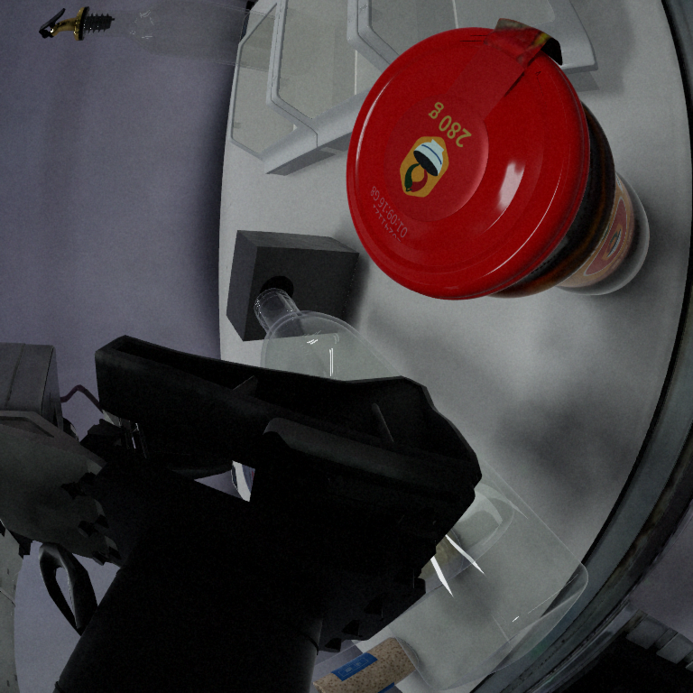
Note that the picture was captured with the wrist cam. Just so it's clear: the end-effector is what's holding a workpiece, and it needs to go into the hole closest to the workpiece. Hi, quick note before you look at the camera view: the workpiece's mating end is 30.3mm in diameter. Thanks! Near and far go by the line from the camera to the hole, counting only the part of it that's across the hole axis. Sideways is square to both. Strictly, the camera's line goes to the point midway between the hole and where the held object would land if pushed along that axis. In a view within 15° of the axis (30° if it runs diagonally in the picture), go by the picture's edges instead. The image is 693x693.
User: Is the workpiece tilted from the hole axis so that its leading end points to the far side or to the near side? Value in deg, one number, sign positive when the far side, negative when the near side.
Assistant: +6

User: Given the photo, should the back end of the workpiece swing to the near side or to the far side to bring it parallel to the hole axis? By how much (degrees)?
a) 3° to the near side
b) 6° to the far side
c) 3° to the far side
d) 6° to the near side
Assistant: b

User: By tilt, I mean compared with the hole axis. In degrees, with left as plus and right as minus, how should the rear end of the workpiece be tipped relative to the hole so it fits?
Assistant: -4°

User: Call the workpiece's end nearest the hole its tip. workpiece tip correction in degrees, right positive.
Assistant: -4

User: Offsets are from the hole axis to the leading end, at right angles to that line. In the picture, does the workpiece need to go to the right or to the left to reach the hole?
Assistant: It needs to go to the right.

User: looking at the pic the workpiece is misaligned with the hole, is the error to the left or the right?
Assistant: to the left

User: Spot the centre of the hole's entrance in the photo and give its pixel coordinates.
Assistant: [276, 293]

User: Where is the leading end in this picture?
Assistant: [271, 304]

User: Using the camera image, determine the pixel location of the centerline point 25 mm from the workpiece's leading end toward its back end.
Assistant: [281, 319]

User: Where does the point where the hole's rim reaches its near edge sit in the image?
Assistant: [265, 281]

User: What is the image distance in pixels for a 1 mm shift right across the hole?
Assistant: 1.2

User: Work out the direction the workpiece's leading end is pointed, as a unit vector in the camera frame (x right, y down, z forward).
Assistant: [-0.45, -0.51, 0.73]

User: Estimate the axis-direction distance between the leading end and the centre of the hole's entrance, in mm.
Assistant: 10.9

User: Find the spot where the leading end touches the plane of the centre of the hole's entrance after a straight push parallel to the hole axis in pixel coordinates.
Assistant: [266, 299]

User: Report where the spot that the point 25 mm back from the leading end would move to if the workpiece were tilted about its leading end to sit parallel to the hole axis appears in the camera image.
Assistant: [285, 319]
